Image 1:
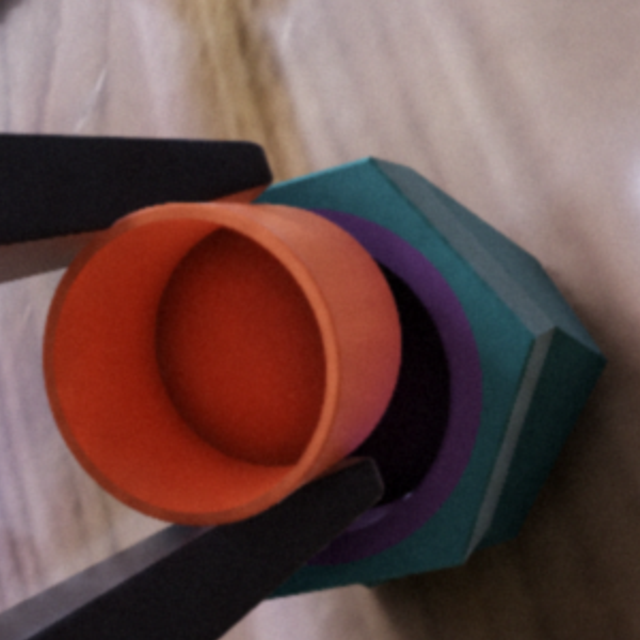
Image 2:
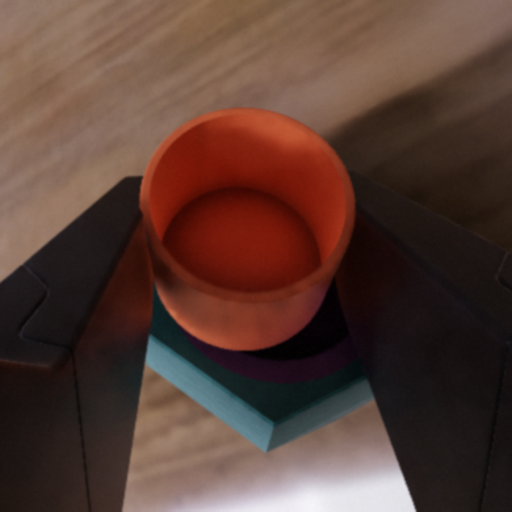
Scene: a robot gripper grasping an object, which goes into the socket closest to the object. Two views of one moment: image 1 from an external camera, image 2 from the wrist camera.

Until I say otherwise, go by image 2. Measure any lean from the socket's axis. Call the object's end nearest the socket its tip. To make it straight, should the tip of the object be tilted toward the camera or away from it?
The tip should be tilted 2° toward the camera.
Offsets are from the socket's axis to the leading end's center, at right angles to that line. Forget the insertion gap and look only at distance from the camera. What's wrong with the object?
Too close to the camera.
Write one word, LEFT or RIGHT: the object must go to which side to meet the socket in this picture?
RIGHT
